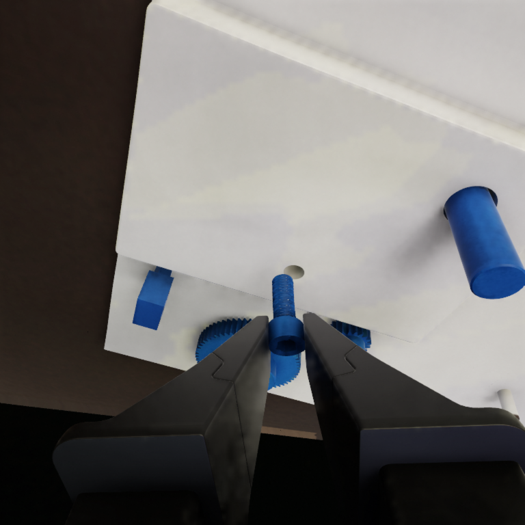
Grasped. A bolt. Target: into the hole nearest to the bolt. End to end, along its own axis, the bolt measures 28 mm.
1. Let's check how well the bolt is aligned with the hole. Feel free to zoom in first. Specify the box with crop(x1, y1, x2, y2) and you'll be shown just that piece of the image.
crop(160, 120, 370, 330)
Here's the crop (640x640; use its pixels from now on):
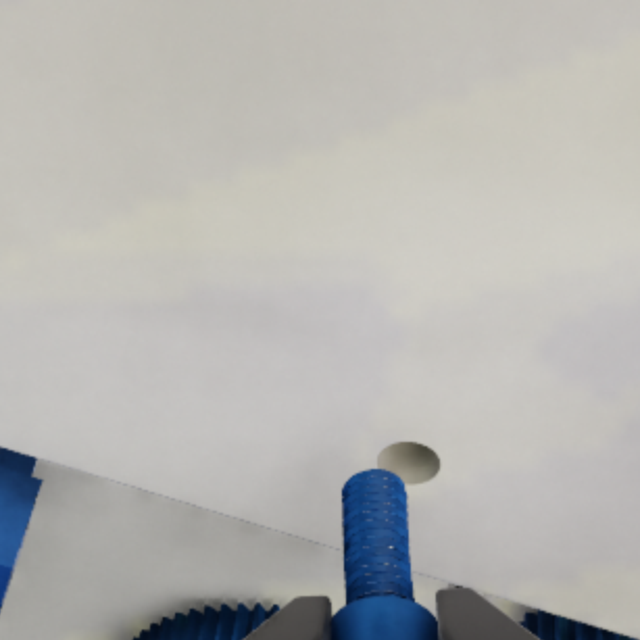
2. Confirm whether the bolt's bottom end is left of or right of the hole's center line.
left
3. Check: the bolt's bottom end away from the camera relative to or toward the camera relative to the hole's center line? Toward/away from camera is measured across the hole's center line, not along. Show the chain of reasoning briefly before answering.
Leading end at [374, 490], hole at [408, 464]
Gap along the axis ≈ 21.6 mm
Pushed straight in, it lands at [385, 368]
Its miss has a component of 93.4 px toward the camera
Scale that way ≈ 5.14 px/mm
Offset = 93.4 / 5.14 = 18.2 mm
So: toward
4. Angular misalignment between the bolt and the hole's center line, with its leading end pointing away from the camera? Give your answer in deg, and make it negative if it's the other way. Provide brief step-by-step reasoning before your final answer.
If it were straight, the bolt would be seen about 49° from end-on
It's seen about 49° from end-on
Its tail end leans 49 - 49 = 0°
So: 0
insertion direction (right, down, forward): [0.10, -0.72, 0.69]
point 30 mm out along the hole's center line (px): [395, 638]
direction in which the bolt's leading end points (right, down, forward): [-0.02, -0.72, 0.69]
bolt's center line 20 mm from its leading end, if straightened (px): [361, 626]
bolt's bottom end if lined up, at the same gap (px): [399, 585]
